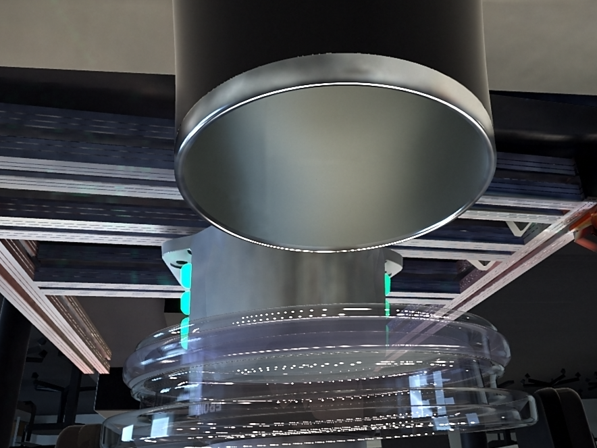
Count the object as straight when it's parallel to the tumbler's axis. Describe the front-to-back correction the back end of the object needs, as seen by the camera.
Leaning toward the camera
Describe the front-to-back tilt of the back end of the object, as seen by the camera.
Leaning away from the camera
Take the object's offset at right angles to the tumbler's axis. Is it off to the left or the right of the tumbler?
left
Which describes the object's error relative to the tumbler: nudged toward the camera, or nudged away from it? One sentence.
It's nudged toward the camera.
